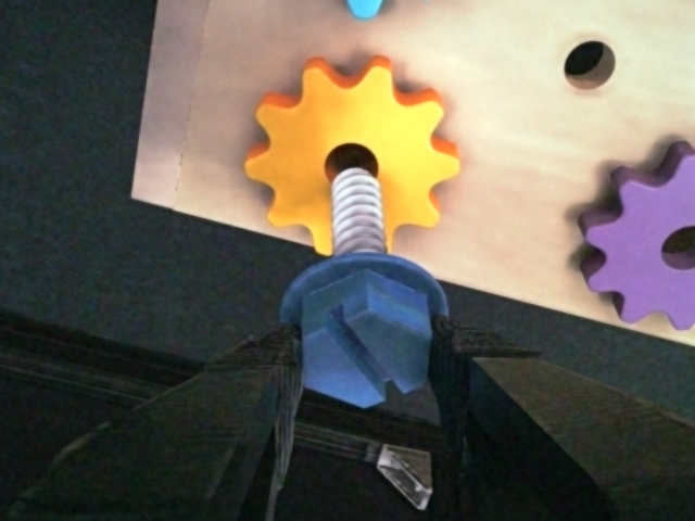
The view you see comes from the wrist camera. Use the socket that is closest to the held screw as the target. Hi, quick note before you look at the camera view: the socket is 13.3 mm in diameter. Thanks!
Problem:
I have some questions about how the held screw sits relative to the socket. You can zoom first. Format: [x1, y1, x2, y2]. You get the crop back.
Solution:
[240, 90, 440, 290]
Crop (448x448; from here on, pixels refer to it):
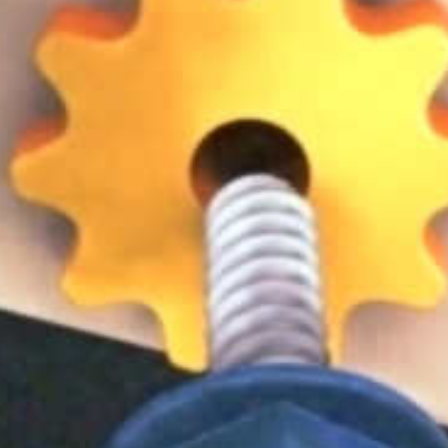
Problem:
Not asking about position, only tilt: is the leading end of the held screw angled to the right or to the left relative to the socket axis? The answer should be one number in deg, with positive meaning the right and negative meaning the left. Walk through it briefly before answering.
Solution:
Leading end at [254, 214]
30 mm back along its center line: [263, 388]
If it were straight, that would be at [241, 351]
The difference has a component of 25.7 px to the right
At about 10.3 px/mm, that's 25.7 / 10.3 = 2.5 mm
Its tail end leans asin(2.5 / 30) = 5° that way, so its leading end points to the left
So: -5
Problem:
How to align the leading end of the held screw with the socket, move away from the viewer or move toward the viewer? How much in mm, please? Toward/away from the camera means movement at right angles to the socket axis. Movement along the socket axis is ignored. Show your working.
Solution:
Leading end at [254, 214], socket at [249, 175]
Gap along the axis ≈ 1.3 mm
Pushed straight in, it lands at [254, 209]
Its miss has a component of 33.1 px away from the viewer
Scale that way ≈ 8.15 px/mm
Offset = 33.1 / 8.15 = 4.1 mm
So: Toward, 4.1 mm
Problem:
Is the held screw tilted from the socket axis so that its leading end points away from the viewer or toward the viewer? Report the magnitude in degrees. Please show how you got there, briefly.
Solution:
If it were straight, the held screw would be seen about 26° from end-on
It's seen about 35° from end-on
Its tail end leans 35 - 26 = 9° away from the viewer, so its leading end points toward the viewer
So: Toward, 9°
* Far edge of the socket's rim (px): [244, 230]
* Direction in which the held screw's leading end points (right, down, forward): [-0.03, -0.65, 0.76]
